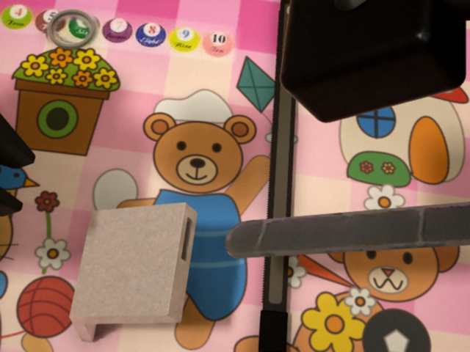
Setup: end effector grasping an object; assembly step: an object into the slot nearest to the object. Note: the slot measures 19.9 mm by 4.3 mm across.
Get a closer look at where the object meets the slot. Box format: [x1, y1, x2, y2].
[120, 82, 390, 352]
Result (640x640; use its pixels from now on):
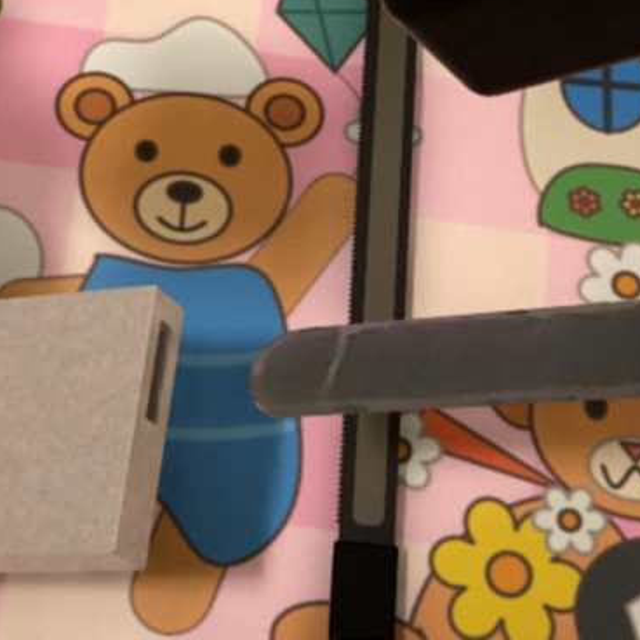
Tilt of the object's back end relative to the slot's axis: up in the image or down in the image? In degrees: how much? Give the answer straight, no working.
0°
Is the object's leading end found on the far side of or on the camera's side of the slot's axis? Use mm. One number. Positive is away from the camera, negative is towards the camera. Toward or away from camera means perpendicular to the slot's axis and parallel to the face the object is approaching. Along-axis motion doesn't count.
+2.1
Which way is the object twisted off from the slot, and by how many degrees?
Clockwise, 20°
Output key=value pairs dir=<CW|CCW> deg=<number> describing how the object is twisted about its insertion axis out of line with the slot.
dir=CW deg=20
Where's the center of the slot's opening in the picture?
[159, 372]
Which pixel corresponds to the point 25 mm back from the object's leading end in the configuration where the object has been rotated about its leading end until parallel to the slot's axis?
[379, 365]
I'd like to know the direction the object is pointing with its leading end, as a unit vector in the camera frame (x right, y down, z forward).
[-0.89, 0.10, 0.45]
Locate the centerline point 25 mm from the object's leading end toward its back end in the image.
[379, 365]
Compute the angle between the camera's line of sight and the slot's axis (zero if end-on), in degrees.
60°
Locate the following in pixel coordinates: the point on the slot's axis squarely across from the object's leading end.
[248, 365]
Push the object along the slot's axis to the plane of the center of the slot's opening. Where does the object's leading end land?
[165, 380]
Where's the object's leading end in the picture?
[254, 374]
